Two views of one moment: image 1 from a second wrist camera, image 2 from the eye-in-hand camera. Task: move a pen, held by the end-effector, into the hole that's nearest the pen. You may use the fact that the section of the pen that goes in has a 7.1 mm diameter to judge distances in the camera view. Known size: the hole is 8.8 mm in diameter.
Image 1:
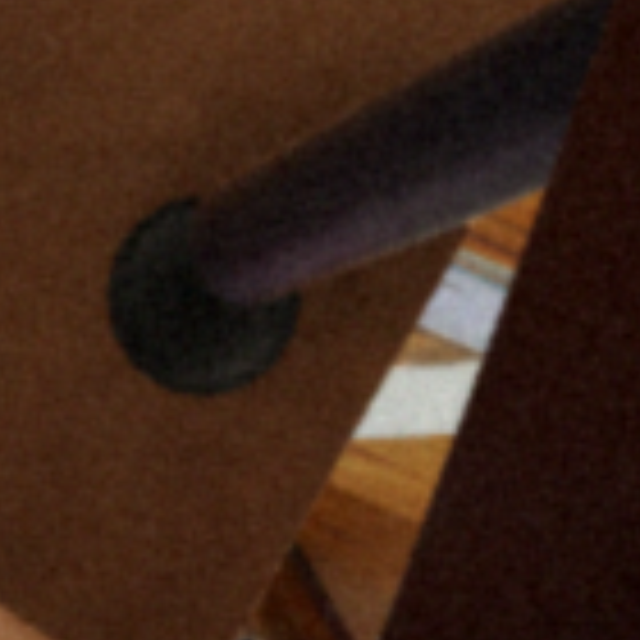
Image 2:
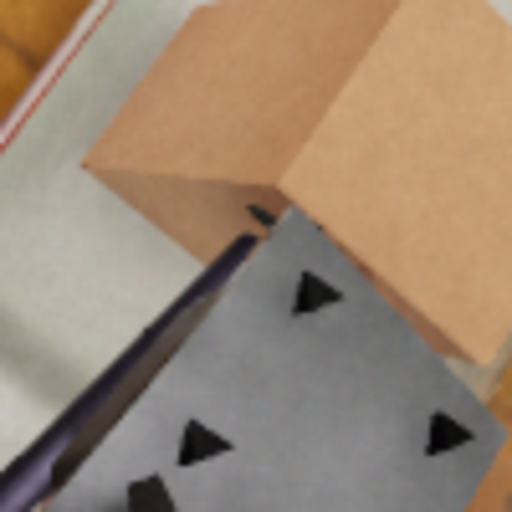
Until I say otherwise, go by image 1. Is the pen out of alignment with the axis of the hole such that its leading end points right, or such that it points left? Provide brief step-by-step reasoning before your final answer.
Leading end at (236, 245)
20 mm back along its center line: (433, 150)
If it were straight, that would be at (375, 137)
The difference has a component of 60.9 px right
At about 20.72 px/mm, that's 60.9 / 20.72 = 2.9 mm
Its tail end leans asin(2.9 / 20) = 8° that way, so its leading end points left
=> left

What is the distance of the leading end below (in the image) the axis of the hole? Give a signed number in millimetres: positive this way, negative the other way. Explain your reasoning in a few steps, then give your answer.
Leading end at (236, 245), hole at (206, 293)
Gap along the axis ≈ 3.0 mm
Pushed straight in, it lands at (218, 258)
Its miss has a component of 36.0 px up in the image
Scale that way ≈ 19.25 px/mm
Offset = 36.0 / 19.25 = 1.9 mm
=> -1.9

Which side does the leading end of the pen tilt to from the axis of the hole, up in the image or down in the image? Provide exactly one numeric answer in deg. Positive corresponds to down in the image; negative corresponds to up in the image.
0

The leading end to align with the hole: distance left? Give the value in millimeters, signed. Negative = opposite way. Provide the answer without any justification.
0.4

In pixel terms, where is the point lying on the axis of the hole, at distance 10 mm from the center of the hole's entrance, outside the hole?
(268, 246)

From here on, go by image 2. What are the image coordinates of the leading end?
(261, 244)

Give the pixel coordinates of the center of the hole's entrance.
(276, 226)

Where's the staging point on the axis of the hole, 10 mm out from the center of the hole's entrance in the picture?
(236, 284)

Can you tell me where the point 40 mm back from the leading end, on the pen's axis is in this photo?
(61, 448)

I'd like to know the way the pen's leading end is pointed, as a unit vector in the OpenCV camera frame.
[0.71, -0.70, 0.05]

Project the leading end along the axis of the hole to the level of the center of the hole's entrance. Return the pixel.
(273, 227)

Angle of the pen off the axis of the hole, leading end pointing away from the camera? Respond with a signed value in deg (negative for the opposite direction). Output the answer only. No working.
0

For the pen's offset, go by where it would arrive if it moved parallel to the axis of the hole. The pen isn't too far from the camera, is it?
Yes, it is.

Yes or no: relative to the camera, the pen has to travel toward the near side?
Yes
